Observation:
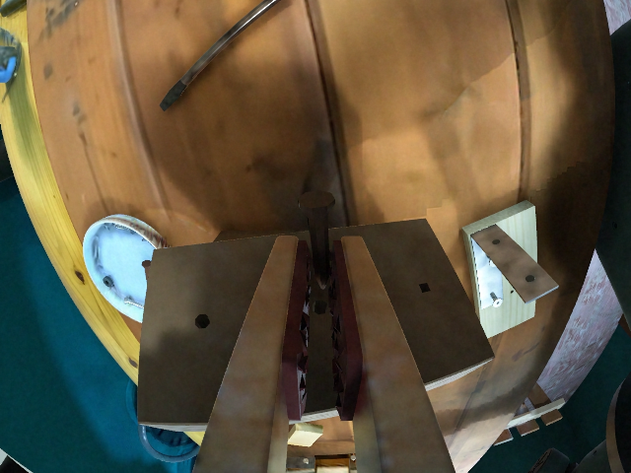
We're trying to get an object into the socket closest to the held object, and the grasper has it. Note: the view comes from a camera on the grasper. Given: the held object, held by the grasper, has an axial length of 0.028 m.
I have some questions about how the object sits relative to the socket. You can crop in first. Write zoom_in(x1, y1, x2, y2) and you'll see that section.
zoom_in(240, 180, 400, 340)
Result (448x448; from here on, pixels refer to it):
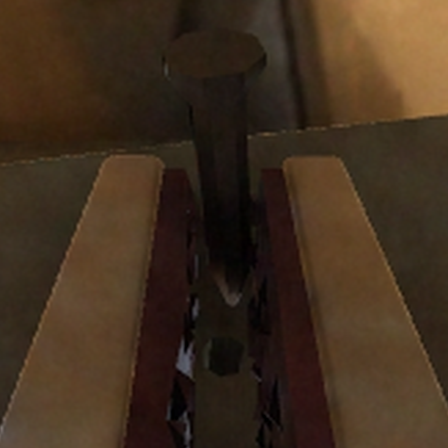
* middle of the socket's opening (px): [224, 355]
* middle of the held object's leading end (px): [232, 302]
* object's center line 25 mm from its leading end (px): [215, 81]
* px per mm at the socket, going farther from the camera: 8.0
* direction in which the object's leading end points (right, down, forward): [0.07, 0.81, 0.58]
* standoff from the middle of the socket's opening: 11.8 mm
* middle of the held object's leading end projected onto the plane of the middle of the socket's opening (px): [224, 356]
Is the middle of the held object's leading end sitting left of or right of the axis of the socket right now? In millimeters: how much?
0.0 mm
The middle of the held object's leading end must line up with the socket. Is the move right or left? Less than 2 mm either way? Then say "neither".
neither
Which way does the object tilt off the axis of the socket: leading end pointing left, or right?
right
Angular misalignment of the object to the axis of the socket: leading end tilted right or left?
right
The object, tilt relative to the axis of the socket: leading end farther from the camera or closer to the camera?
closer
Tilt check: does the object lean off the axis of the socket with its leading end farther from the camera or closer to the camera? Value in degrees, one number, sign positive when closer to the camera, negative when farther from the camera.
13
